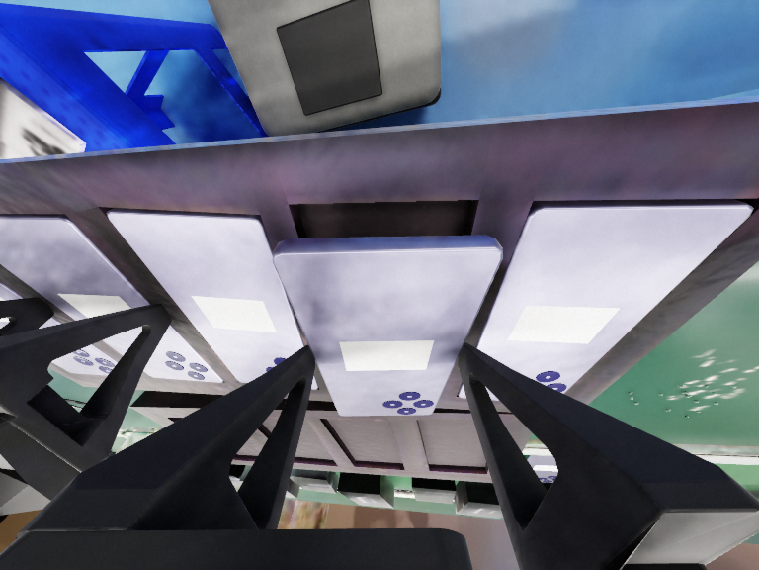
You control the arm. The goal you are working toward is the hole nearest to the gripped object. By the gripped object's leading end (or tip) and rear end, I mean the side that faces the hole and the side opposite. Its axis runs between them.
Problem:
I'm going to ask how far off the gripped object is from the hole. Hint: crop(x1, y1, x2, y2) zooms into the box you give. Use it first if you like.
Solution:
crop(190, 110, 560, 480)
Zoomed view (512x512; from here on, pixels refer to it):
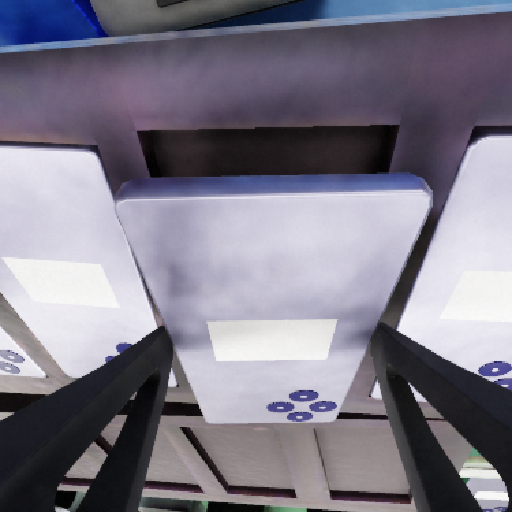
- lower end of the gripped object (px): (270, 340)
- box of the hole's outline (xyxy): [134, 123, 401, 394]
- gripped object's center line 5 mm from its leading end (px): (271, 351)
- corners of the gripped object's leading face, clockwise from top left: (117, 175), (427, 170), (332, 407), (207, 408)
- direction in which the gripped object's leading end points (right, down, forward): [-0.01, -0.69, 0.73]
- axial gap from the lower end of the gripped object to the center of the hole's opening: 15.0 mm
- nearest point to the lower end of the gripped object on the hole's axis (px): (269, 335)
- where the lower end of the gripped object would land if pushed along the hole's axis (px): (272, 311)

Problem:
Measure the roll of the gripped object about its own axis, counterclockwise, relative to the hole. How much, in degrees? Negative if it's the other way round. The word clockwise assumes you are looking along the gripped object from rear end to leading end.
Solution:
-2

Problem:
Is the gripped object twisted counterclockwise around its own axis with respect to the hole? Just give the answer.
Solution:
no

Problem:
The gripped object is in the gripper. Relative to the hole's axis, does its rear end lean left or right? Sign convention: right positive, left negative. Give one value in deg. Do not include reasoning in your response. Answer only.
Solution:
6

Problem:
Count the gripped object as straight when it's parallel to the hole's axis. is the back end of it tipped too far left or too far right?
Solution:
right

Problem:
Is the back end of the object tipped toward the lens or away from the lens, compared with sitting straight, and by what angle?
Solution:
Away from the lens, 4°

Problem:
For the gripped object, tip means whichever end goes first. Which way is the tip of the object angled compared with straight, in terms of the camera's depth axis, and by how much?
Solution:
Toward the camera, 4°

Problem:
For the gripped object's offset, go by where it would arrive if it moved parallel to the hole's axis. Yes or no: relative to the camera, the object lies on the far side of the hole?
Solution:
Yes

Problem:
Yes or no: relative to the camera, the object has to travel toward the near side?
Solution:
Yes
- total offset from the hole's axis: 3.2 mm
